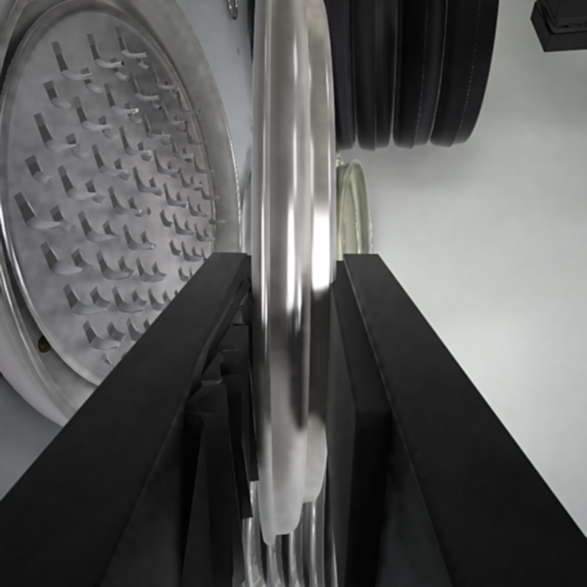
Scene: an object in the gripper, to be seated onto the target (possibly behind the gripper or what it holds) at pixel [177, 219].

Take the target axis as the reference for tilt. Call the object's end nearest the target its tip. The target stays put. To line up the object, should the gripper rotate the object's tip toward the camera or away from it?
Rotate the tip 12° away from the camera.
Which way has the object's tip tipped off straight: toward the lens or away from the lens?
Toward the lens, by 12°.
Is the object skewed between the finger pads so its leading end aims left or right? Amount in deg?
Left, 88°
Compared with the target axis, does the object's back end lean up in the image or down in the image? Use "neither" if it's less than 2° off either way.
neither
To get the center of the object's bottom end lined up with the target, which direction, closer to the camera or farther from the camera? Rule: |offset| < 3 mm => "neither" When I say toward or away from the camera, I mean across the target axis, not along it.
Farther
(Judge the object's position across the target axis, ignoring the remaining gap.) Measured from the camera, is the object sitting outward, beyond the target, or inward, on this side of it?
Inward
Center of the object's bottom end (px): (269, 258)
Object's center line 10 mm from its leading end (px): (302, 258)
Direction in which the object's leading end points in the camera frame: [-1.00, 0.00, -0.02]
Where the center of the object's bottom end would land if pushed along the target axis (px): (168, 258)
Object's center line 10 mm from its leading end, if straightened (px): (301, 257)
